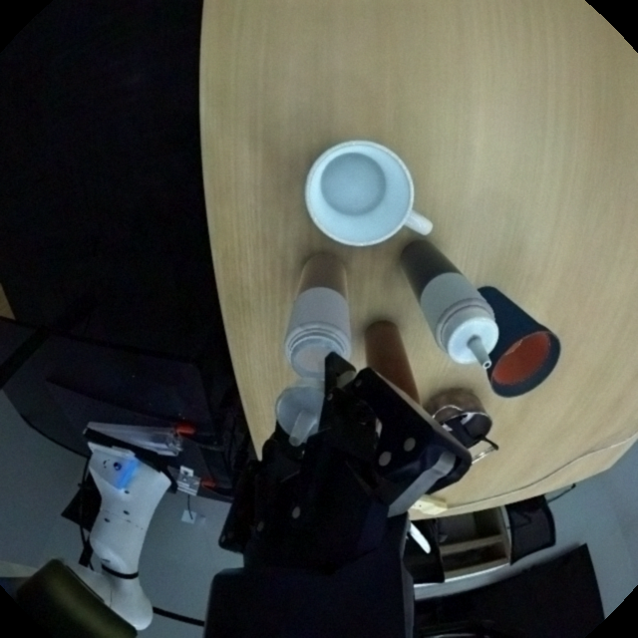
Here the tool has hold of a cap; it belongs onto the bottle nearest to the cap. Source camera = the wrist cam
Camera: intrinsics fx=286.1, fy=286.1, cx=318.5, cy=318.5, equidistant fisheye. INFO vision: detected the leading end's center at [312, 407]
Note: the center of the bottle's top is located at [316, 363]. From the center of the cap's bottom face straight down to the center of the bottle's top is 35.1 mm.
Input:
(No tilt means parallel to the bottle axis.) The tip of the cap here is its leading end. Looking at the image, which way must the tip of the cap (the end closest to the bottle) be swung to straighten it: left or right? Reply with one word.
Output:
left
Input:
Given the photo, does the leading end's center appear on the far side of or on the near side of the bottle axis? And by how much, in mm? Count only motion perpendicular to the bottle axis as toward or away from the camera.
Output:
Far side, 3.9 mm
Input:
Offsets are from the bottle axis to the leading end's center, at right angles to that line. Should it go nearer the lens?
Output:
Yes
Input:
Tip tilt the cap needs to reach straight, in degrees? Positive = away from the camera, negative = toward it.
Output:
-17°
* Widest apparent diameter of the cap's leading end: 67 px
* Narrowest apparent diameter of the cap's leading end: 55 px
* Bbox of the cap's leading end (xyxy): [280, 377, 346, 434]
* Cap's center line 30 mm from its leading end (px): [296, 437]
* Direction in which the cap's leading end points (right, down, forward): [0.25, -0.24, 0.94]
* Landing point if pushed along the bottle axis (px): [316, 368]
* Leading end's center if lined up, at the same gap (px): [312, 403]
